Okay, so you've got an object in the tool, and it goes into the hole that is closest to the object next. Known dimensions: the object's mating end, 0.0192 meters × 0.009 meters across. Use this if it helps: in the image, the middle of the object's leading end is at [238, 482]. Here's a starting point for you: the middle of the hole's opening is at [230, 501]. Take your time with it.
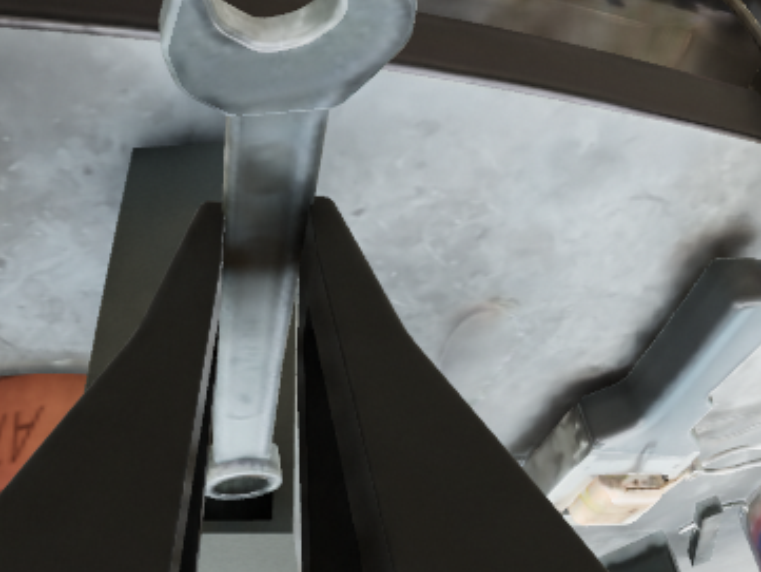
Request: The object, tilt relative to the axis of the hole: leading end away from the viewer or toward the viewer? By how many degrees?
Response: away, 11.5 deg
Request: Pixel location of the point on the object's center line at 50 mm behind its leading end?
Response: [247, 400]
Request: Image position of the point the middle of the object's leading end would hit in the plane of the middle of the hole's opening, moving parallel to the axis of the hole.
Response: [239, 490]
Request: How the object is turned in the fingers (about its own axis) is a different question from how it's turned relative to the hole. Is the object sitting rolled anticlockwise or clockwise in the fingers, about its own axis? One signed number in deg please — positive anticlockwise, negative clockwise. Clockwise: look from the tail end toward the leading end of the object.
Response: 7.9
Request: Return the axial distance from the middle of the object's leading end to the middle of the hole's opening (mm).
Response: 4.2 mm
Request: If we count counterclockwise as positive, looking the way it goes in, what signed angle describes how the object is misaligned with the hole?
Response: 8.5°
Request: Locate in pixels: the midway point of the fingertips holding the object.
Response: [262, 229]
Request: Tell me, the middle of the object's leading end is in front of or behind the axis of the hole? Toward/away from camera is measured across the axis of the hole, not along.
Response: behind
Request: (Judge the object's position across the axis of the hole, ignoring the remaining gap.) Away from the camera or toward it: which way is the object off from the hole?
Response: away
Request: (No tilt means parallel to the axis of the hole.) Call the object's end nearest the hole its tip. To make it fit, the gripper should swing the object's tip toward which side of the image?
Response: Right
